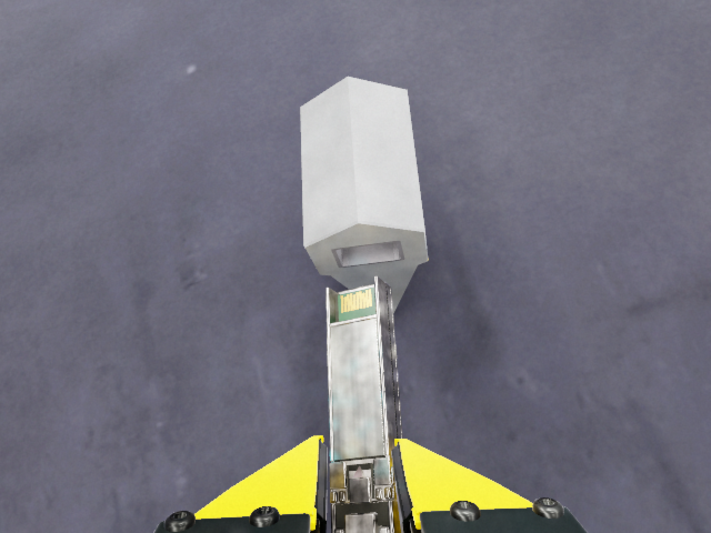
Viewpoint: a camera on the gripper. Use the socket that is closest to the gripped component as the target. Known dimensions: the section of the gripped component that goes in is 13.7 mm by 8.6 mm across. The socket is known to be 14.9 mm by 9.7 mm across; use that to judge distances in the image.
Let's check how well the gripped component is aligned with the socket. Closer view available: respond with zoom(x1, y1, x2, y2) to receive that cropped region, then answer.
zoom(180, 150, 490, 460)
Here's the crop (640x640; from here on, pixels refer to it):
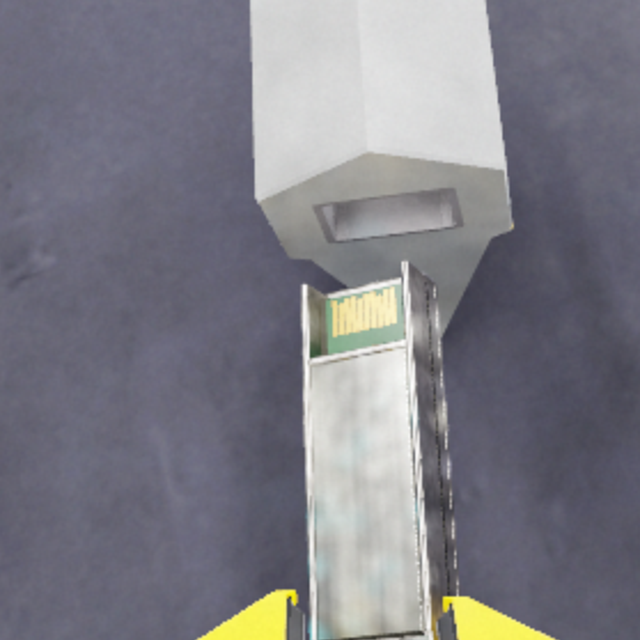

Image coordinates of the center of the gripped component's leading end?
[368, 278]

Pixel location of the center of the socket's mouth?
[389, 216]

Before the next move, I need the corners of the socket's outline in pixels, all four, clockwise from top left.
[320, 206], [448, 190], [455, 226], [335, 241]

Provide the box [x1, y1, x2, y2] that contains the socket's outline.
[320, 190, 455, 241]

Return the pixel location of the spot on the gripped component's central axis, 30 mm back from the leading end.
[382, 544]

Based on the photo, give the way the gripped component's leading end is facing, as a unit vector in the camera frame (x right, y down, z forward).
[-0.04, -0.91, 0.42]

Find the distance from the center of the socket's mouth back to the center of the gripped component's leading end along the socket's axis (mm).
8.1 mm

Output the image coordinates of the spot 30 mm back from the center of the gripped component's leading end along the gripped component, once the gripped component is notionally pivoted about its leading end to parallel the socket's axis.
[386, 543]

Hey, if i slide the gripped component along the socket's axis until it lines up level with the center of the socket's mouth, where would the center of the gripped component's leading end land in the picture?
[364, 215]

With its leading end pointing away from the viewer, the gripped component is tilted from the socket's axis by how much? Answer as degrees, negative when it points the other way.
0

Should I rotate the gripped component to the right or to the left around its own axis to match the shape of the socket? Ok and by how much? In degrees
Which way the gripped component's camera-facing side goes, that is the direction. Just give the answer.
Right, 17 degrees

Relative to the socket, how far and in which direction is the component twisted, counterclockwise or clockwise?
It's twisted 17° counterclockwise.

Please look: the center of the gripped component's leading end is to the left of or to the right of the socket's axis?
Left

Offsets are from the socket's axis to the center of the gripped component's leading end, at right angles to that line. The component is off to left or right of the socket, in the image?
Left

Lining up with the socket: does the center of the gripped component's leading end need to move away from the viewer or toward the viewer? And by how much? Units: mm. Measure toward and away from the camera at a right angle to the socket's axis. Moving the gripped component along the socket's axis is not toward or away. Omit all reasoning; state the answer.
Away, 0.8 mm
